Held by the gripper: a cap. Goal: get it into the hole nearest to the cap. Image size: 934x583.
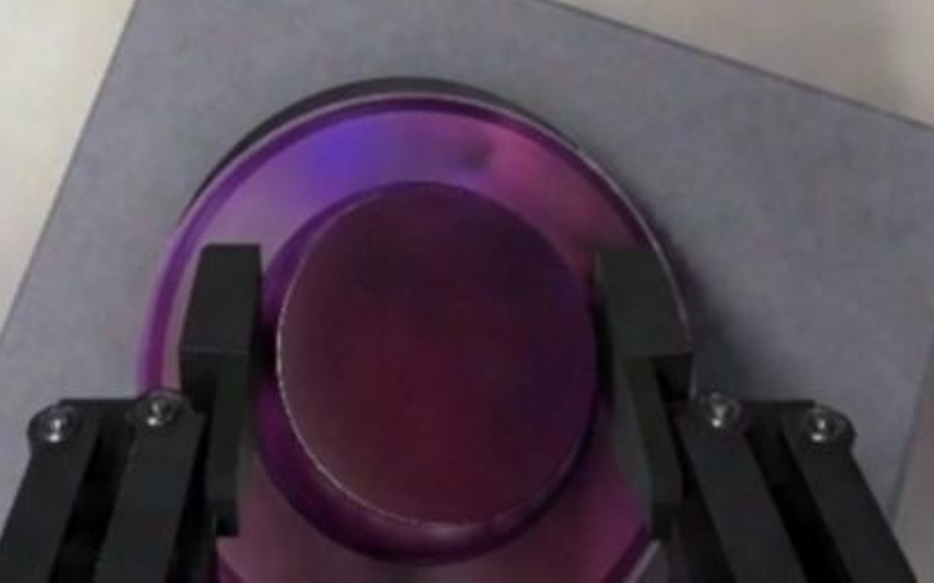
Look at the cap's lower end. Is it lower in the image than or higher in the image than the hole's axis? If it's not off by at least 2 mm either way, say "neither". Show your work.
Leading end at (415, 369), hole at (402, 335)
Gap along the axis ≈ 19.8 mm
Pushed straight in, it lands at (428, 361)
Its miss has a component of 25.9 px down in the image
Scale that way ≈ 6.81 px/mm
Offset = 25.9 / 6.81 = 3.8 mm
Answer: Lower

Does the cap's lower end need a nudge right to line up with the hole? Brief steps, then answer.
Leading end at (415, 369), hole at (402, 335)
Gap along the axis ≈ 19.8 mm
Pushed straight in, it lands at (428, 361)
Its miss has a component of 26.3 px right
Scale that way ≈ 6.41 px/mm
Offset = 26.3 / 6.41 = 4.1 mm
Answer: No

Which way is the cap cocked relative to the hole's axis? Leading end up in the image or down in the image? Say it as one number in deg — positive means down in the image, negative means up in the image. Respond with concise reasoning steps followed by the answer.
Leading end at (415, 369)
30 mm back along its center line: (427, 357)
If it were straight, that would be at (389, 385)
The difference has a component of 27.7 px up in the image
At about 8.68 px/mm, that's 27.7 / 8.68 = 3.2 mm
Its tail end leans asin(3.2 / 30) = 6° that way, so its leading end points down in the image
Answer: 6
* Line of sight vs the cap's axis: 4 deg
